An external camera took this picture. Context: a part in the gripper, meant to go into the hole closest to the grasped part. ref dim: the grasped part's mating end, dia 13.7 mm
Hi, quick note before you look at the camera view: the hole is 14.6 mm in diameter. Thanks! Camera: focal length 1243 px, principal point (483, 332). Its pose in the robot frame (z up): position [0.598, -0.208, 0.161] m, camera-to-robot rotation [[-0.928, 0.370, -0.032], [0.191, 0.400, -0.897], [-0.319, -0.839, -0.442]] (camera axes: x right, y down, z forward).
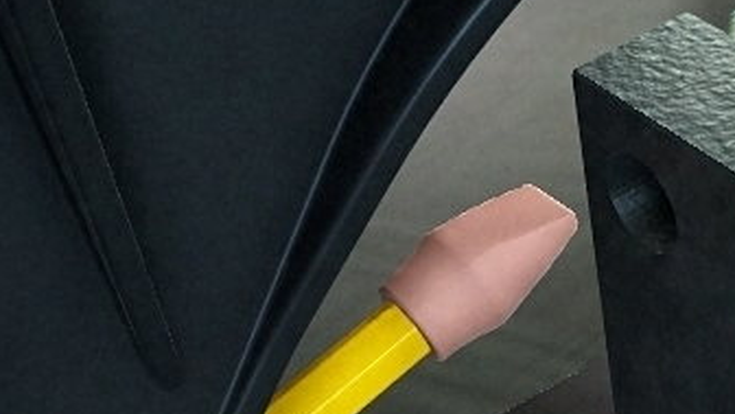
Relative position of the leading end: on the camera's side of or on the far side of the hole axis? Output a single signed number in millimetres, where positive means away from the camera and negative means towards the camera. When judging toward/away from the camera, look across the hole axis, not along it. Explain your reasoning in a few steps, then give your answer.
Leading end at (556, 202), hole at (640, 203)
Gap along the axis ≈ 13.5 mm
Pushed straight in, it lands at (645, 153)
Its miss has a component of 28.1 px towards the camera
Scale that way ≈ 3.73 px/mm
Offset = 28.1 / 3.73 = 7.5 mm
Answer: -7.5

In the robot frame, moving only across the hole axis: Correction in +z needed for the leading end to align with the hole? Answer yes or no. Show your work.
Move down in the image ≈ 5.2 mm, along [-0.13, 0.40, -0.91]
Move away from the camera ≈ 7.5 mm, along [0.28, -0.86, -0.42]
z: 5.2 × -0.91 + 7.5 × -0.42 = -7.9 mm
Answer: no

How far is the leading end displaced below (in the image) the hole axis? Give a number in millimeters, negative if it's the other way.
-5.2

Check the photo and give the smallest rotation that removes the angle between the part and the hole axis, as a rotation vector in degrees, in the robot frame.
[4, -12, 1]

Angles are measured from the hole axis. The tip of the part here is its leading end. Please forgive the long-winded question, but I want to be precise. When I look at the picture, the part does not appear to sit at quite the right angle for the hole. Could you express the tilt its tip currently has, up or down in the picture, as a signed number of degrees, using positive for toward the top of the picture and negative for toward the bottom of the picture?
+11°

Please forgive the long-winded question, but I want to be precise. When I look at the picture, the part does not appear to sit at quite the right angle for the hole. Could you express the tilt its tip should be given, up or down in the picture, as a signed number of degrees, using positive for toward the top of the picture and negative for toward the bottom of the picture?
-11°

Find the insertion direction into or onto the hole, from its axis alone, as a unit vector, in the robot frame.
[-0.95, -0.30, 0.00]

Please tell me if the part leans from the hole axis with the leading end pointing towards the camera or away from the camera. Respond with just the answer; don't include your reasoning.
towards
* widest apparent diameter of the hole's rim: 114 px
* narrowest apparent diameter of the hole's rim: 52 px
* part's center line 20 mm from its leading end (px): (429, 308)
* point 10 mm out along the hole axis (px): (578, 238)
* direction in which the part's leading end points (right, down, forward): [0.75, -0.64, 0.19]
